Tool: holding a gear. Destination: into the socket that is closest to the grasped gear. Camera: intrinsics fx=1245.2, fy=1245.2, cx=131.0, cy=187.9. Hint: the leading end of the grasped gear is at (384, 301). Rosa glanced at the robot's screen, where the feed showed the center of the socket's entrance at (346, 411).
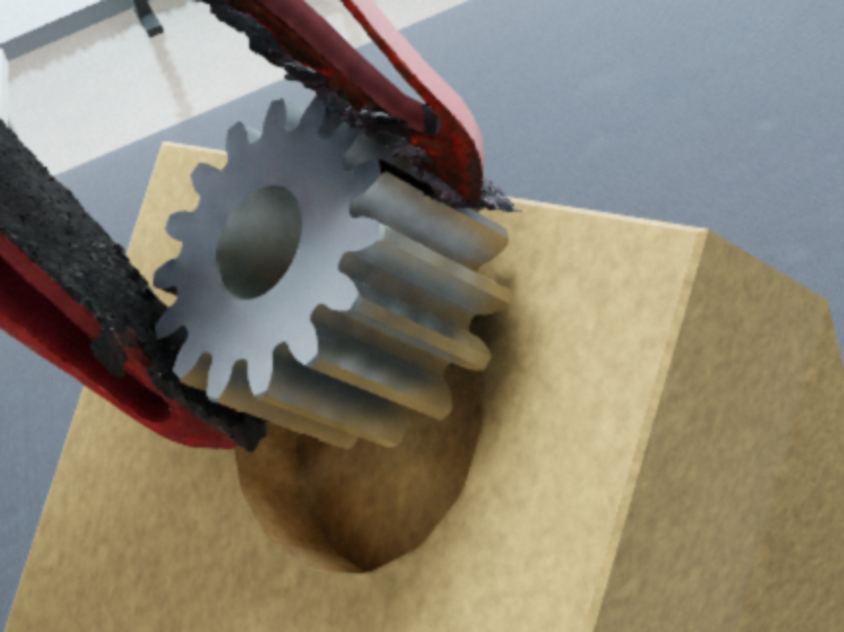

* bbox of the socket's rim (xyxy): [232, 261, 481, 573]
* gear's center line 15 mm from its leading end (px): (311, 267)
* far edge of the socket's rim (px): (242, 371)
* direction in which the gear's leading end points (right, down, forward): [0.77, 0.35, 0.54]
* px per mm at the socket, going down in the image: 7.0
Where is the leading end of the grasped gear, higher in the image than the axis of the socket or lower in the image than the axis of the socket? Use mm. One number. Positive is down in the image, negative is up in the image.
-17
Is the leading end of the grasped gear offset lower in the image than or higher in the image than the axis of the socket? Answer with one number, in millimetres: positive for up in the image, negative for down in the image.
17
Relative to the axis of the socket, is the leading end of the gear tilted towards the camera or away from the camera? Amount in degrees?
5° towards
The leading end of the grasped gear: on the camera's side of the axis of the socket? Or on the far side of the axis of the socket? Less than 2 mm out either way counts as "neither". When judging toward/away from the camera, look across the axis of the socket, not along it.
camera's side
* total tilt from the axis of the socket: 6°
